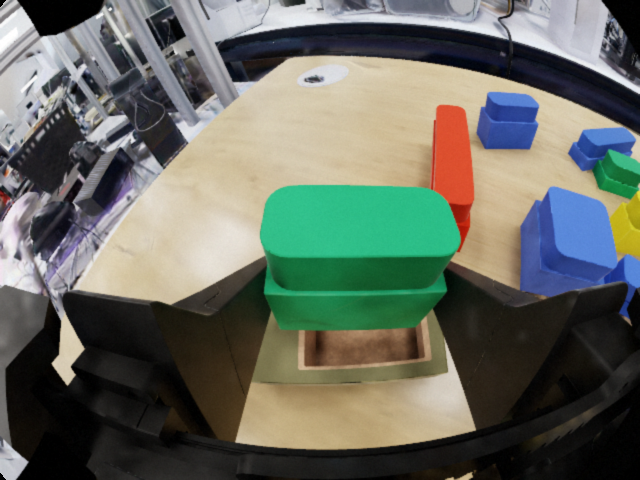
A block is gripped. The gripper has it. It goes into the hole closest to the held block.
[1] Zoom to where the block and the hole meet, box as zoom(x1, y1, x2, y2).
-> zoom(200, 190, 470, 460)
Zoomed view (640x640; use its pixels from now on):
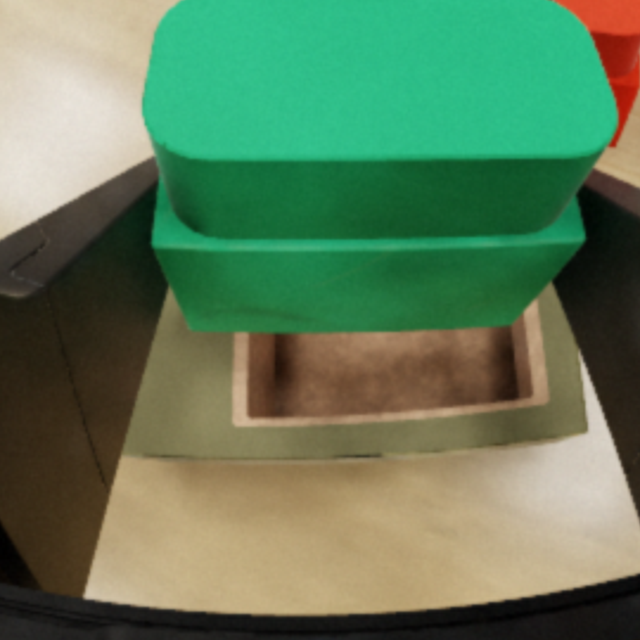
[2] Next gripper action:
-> Tilt the block's upper end 12° to the left and 4° toward the bottom of the picture, pivoting on its bottom. Shift the block 3.2 mm to the right and 9.8 mm toward the bottom of the picture. Then slide it straight in.
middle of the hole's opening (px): (384, 339)
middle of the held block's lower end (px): (351, 258)
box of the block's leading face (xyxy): [188, 188, 514, 331]
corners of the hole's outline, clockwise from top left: (249, 279), (515, 253), (533, 397), (246, 418)
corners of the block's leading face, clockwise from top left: (199, 190), (491, 188), (514, 325), (188, 331)
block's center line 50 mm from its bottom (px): (380, 103)
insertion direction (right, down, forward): [0.23, 0.52, 0.82]
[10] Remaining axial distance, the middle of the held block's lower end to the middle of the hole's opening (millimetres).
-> Can't tell exactly when looking along the axis: about 27 to 44 mm. A side view would help.
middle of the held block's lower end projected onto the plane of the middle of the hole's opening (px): (369, 301)
